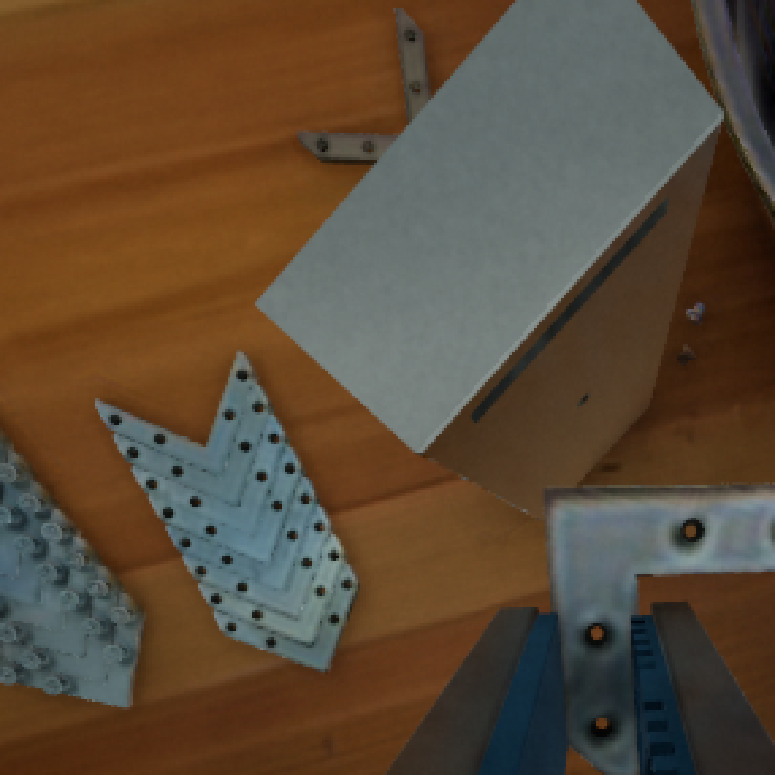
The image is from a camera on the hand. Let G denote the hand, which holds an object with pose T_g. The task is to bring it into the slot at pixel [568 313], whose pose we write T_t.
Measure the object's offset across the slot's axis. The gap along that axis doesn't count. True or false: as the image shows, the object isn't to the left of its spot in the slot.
False
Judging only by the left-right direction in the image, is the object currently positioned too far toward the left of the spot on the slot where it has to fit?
Yes
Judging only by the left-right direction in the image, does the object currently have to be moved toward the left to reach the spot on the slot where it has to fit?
No
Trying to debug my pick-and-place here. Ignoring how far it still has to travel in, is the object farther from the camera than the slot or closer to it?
Closer
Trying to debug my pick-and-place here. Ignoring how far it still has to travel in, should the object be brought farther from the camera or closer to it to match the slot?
Farther
